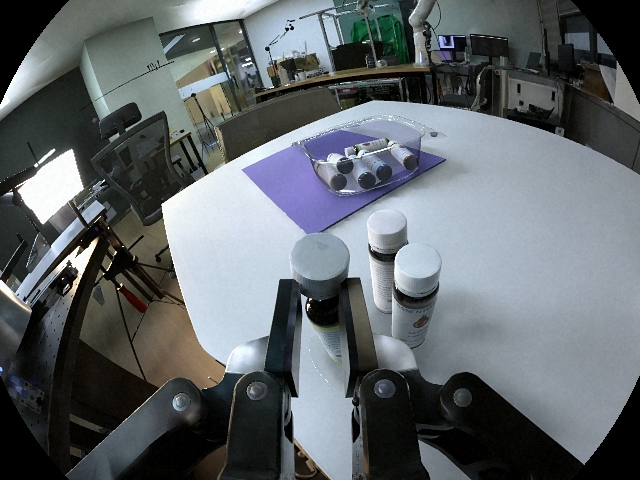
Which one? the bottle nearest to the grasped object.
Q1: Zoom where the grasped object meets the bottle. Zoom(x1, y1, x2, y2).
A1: zoom(260, 240, 390, 370)
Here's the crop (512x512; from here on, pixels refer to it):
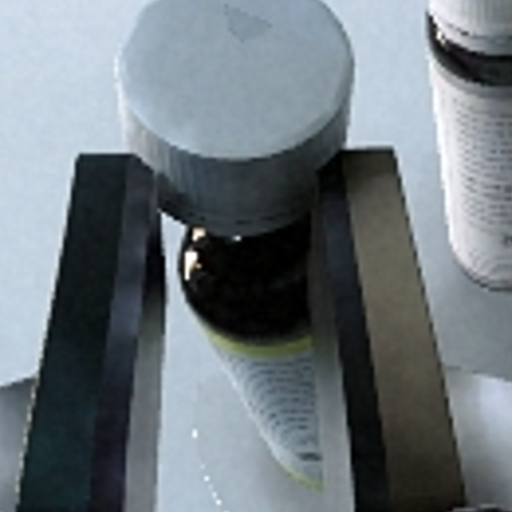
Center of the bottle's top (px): [253, 210]
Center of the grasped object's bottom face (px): [235, 139]
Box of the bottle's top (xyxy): [185, 155, 322, 270]
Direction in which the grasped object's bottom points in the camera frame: [0.00, 0.65, 0.76]
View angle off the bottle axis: 37°
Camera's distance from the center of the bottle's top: 10.8 cm
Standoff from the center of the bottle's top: 16.5 mm
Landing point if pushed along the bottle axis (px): [270, 231]

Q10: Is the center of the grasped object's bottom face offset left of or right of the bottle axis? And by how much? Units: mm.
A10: Right, 0.9 mm

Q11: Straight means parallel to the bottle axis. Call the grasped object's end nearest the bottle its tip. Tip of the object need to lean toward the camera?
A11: Yes

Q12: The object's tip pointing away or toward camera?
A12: away

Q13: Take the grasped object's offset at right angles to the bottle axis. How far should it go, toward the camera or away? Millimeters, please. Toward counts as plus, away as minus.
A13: -3.6 mm

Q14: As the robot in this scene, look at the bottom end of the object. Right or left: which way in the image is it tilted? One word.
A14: left
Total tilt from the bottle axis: 16°
